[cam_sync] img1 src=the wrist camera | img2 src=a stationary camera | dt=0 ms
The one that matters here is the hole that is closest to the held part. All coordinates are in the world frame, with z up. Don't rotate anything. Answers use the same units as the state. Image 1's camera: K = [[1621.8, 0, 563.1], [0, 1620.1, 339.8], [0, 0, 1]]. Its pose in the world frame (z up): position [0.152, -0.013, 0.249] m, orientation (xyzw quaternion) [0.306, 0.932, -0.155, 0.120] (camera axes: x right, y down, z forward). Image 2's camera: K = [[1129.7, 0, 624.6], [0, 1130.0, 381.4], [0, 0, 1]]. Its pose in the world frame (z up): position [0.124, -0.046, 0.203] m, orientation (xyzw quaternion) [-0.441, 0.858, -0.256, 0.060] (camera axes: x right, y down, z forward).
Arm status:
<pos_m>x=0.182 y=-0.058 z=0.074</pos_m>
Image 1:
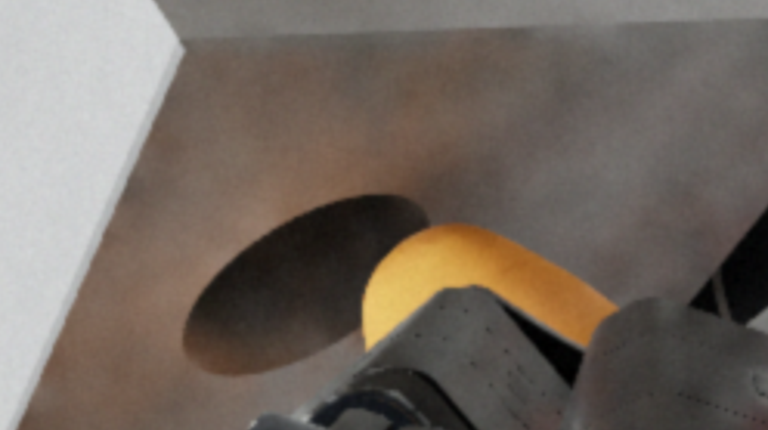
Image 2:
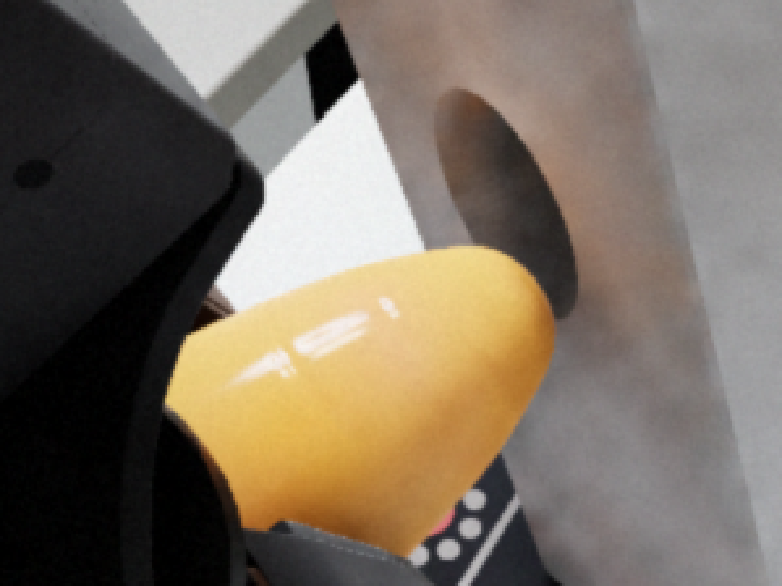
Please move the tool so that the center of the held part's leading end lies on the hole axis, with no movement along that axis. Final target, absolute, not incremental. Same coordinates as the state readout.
x=0.193 y=-0.058 z=0.074
